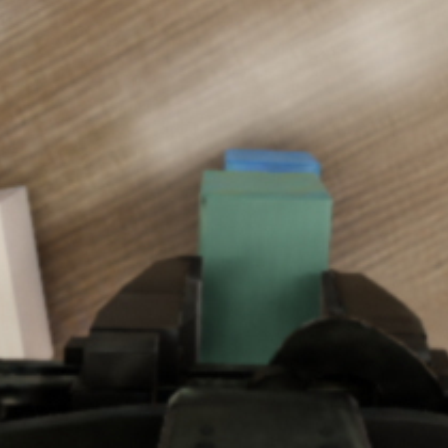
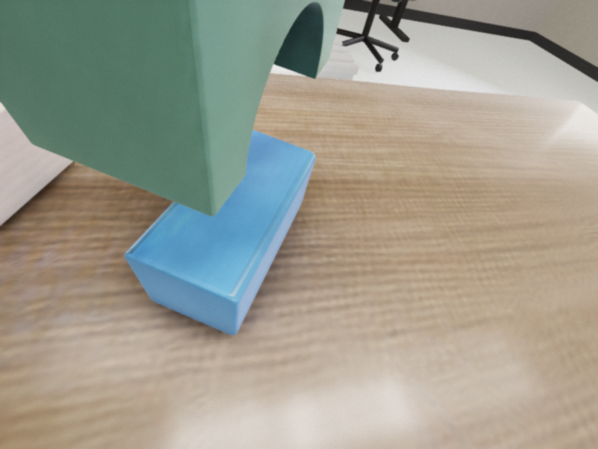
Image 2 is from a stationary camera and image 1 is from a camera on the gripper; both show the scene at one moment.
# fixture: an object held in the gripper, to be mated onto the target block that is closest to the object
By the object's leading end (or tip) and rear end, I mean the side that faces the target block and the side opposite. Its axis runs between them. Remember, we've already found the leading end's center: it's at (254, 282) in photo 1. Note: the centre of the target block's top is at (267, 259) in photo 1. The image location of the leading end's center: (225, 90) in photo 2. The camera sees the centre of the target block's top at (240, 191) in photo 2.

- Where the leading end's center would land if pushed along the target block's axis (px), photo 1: (253, 254)
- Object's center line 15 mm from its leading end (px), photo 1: (255, 302)
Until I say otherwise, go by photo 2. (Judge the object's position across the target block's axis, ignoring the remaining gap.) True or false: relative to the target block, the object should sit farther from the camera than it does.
False
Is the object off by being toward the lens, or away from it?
Away from the lens, 3 mm.
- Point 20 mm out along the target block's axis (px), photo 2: (241, 131)
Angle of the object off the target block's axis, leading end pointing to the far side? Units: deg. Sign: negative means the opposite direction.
2
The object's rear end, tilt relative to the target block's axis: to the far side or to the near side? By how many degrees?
2° to the near side
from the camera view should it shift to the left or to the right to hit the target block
to the right
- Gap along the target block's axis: 28 mm
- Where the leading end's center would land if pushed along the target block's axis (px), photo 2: (229, 183)
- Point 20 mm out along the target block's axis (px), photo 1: (269, 278)
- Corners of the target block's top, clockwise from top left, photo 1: (224, 159), (320, 163), (308, 354), (215, 352)
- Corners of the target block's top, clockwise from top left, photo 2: (243, 124), (317, 152), (235, 304), (119, 253)
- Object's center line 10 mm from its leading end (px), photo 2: (222, 37)
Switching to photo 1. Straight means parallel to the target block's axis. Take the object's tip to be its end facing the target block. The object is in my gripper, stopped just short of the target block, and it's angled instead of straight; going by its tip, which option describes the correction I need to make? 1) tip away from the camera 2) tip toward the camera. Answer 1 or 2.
1
